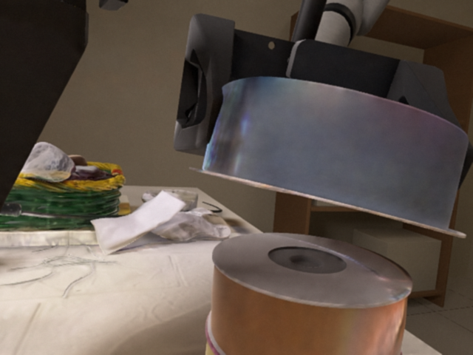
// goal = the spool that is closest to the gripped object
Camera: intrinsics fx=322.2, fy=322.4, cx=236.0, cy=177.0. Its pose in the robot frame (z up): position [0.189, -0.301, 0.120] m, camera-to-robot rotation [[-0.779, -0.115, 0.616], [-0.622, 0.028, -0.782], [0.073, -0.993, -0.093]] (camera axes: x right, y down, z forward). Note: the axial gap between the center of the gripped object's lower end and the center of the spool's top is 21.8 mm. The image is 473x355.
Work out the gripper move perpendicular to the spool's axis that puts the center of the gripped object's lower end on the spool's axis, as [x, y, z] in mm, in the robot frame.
[1.2, -3.6, 0.0]
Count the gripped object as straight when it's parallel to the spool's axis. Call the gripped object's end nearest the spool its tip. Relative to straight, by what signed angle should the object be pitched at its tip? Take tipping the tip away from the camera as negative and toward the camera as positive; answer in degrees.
-7°
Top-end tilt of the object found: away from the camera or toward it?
The top end is tilted 7° away from the camera.
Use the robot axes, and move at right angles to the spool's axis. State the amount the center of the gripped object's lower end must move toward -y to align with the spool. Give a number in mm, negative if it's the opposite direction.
3.6
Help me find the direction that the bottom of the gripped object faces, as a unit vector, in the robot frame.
[0.06, 0.17, -0.98]
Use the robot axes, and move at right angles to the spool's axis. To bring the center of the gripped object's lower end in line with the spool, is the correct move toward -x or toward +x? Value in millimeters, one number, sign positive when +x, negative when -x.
1.2
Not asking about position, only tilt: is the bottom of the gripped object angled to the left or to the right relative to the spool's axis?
left
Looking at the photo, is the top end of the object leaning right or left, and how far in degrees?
Right, 7°
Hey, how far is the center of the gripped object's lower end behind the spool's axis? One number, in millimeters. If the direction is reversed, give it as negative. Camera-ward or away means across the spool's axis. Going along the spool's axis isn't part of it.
-3.8
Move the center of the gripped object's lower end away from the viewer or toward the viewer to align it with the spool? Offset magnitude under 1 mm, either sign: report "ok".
away
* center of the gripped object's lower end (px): [310, 201]
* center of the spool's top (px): [306, 258]
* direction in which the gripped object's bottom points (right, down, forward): [-0.22, 0.97, 0.00]
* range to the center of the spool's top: 12.4 cm
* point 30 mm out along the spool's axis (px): [314, 176]
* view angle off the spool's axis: 72 deg
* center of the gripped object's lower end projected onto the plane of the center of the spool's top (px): [304, 261]
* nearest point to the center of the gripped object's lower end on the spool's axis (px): [311, 199]
